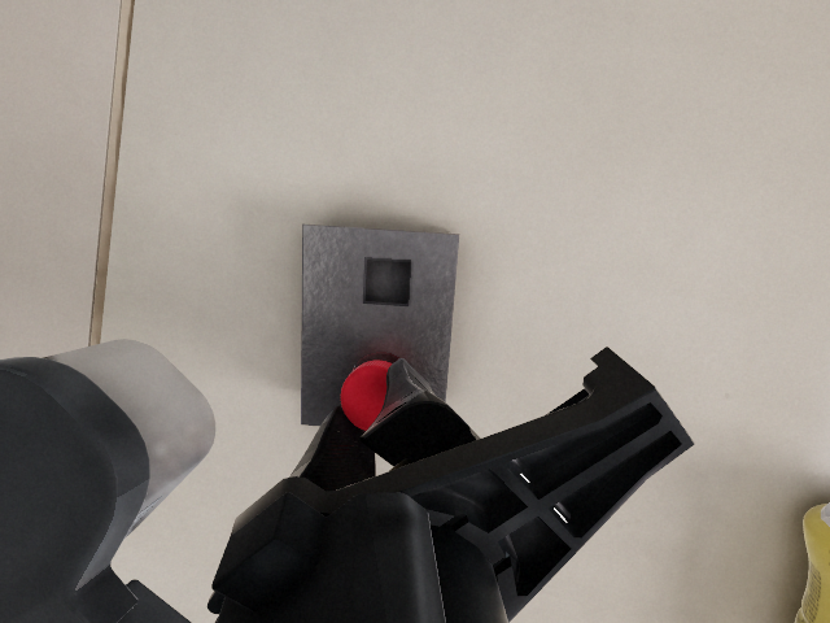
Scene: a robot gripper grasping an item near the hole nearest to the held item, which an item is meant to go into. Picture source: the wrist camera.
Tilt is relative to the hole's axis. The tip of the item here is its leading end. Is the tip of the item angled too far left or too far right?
Too far right
